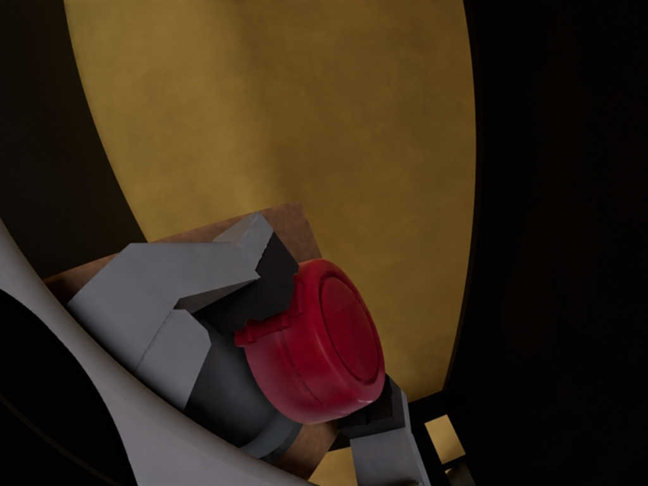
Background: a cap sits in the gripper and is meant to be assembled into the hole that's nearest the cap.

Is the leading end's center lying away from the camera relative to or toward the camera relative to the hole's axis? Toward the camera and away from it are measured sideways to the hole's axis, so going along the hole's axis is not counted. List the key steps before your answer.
Leading end at (294, 347), hole at (247, 380)
Gap along the axis ≈ 7.7 mm
Pushed straight in, it lands at (274, 348)
Its miss has a component of 27.9 px away from the camera
Scale that way ≈ 2.62 px/mm
Offset = 27.9 / 2.62 = 10.6 mm
Answer: away

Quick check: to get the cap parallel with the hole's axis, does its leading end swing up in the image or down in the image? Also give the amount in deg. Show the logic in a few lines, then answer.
Leading end at (294, 347)
10 mm back along its center line: (324, 336)
If it were straight, that would be at (323, 344)
The difference has a component of 9.0 px up in the image
At about 3.75 px/mm, that's 9.0 / 3.75 = 2.4 mm
Its tail end leans asin(2.4 / 10) = 14° that way, so its leading end points down in the image
Answer: up, 14°

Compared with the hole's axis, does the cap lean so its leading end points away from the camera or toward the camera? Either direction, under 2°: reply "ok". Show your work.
Leading end at (294, 347)
10 mm back along its center line: (324, 336)
If it were straight, that would be at (323, 344)
The difference has a component of 2.5 px away from the camera
At about 2.23 px/mm, that's 2.5 / 2.23 = 1.1 mm
Its tail end leans asin(1.1 / 10) = 6° that way, so its leading end points toward the camera
Answer: toward

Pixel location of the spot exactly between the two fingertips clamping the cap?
(324, 329)

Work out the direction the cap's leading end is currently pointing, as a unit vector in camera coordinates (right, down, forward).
[-0.84, 0.45, 0.32]

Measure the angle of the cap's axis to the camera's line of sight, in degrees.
58°

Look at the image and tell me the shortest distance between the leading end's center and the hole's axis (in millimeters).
14.2 mm

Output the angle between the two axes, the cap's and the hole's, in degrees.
15°
